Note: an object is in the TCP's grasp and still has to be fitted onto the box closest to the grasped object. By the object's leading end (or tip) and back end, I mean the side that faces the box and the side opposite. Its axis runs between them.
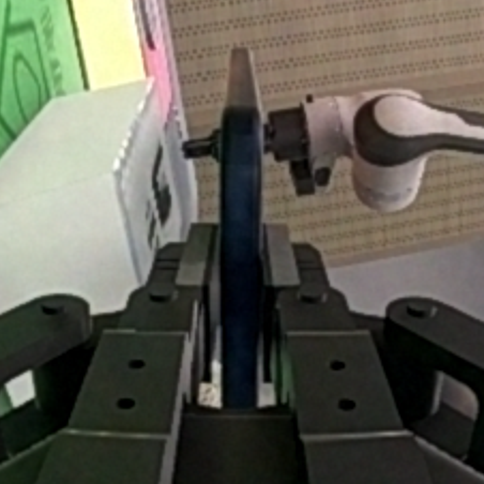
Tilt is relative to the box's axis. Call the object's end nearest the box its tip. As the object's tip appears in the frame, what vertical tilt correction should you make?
Tip tilted down
